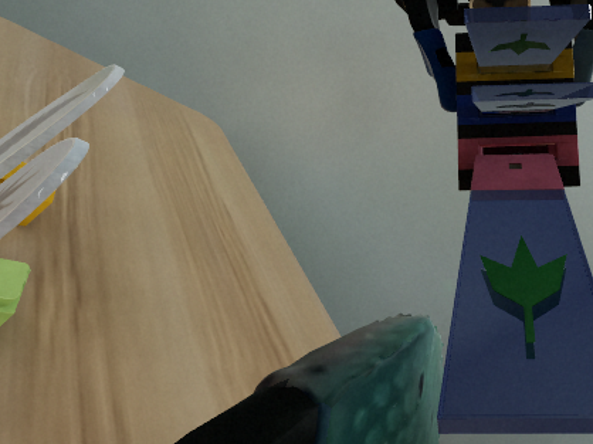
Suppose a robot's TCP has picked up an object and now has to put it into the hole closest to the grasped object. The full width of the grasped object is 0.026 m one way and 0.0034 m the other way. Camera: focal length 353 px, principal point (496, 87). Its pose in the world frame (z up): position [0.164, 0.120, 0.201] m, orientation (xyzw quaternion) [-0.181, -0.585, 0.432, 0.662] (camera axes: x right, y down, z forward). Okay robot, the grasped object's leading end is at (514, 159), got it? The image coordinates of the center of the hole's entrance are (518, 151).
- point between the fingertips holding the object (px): (526, 322)
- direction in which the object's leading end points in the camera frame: [0.01, -0.26, 0.97]
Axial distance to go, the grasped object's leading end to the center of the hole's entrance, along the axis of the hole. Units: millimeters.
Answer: Hard to tell when looking along the axis: about 0 to 12 mm. A side view would help.
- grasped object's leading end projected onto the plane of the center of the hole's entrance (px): (513, 156)
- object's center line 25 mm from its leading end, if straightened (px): (518, 168)
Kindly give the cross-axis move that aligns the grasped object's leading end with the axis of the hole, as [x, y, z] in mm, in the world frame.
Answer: [0.3, 0.7, 2.6]
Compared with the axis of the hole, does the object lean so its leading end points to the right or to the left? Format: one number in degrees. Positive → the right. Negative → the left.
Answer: 0
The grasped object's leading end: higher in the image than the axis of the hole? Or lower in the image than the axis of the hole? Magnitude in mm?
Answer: 2 mm lower
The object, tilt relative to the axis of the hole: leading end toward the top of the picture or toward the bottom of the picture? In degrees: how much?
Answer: 21° up
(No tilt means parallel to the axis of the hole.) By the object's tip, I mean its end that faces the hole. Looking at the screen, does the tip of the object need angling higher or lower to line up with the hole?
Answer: Lower
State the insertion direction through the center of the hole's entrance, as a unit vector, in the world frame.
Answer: [-0.96, -0.21, 0.17]
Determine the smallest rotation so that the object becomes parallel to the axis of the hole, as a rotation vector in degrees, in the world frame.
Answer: [1, -17, -12]
